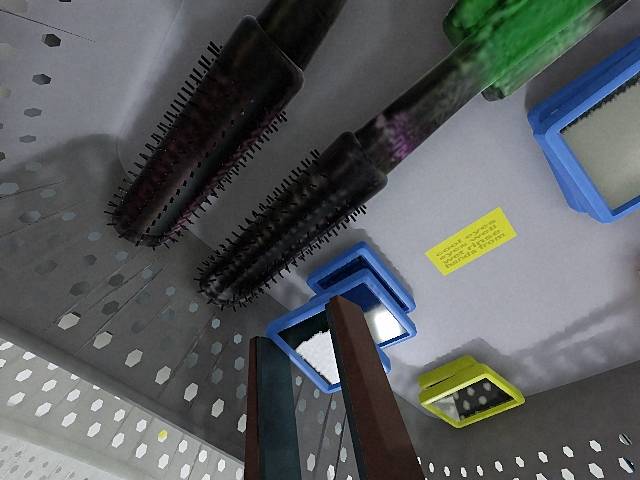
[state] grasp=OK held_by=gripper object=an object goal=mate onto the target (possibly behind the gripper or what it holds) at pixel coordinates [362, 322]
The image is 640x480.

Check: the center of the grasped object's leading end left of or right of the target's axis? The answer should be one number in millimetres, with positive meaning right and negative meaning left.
-17.5

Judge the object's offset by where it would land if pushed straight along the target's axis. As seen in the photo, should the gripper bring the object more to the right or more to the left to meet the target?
It should bring it more to the right.

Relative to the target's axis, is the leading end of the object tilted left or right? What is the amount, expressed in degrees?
Right, 2°

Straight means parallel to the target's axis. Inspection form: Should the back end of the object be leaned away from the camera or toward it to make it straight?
The back end should be leaned 2° away from the camera.

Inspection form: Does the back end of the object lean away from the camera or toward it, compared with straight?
The back end leans 2° toward the camera.

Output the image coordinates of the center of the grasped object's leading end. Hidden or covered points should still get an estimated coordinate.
(329, 341)

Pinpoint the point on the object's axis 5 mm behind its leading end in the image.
(328, 349)

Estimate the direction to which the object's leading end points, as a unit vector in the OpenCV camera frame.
[0.14, -0.45, 0.88]

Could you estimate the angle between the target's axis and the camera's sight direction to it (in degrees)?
46°

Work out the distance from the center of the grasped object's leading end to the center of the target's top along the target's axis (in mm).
16.7 mm

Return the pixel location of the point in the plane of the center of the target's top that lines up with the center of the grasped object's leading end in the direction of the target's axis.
(331, 317)

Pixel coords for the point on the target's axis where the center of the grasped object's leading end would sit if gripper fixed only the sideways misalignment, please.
(363, 346)
